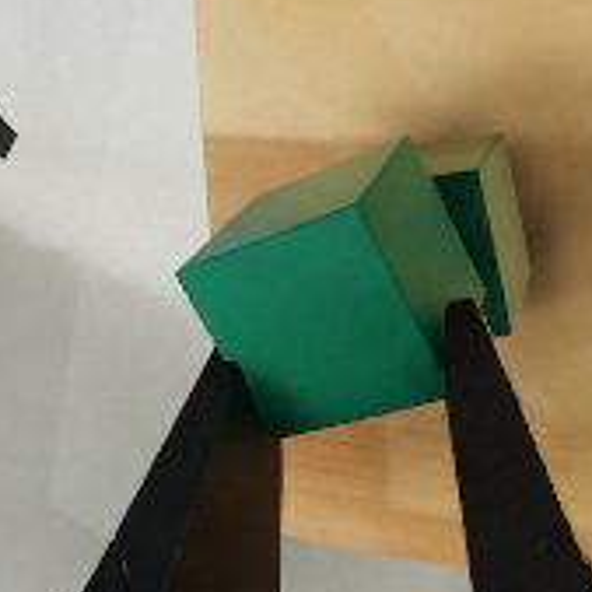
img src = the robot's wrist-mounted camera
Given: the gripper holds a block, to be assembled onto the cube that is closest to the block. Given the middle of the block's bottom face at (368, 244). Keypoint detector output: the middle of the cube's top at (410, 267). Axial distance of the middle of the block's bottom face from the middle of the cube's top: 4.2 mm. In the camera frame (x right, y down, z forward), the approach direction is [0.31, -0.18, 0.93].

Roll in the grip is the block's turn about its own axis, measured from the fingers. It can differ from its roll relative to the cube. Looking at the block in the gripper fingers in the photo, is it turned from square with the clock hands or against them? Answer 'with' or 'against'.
against
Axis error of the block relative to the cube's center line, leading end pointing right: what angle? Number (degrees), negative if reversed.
-2
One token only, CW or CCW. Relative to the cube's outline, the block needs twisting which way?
CW
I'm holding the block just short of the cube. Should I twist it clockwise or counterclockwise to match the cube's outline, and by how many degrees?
Clockwise, 12 degrees.
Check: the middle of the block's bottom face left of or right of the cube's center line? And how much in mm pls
6 mm left
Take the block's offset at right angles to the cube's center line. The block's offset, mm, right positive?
-6 mm
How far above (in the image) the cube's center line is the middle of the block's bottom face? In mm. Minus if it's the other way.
5
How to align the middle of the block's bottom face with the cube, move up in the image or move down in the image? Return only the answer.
down
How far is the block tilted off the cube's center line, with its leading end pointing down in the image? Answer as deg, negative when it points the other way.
-5
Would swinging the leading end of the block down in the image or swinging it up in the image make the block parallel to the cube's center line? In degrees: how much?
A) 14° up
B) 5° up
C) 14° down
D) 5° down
D
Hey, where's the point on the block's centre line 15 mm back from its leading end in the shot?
(341, 287)
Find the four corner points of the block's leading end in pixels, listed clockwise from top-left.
(254, 195), (409, 131), (487, 293), (332, 341)
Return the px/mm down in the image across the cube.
5.6
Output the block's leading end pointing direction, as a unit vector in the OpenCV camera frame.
[0.28, -0.27, 0.92]
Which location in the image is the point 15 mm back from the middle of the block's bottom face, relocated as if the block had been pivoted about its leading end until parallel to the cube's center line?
(337, 278)
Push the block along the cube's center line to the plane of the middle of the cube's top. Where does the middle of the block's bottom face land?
(376, 236)
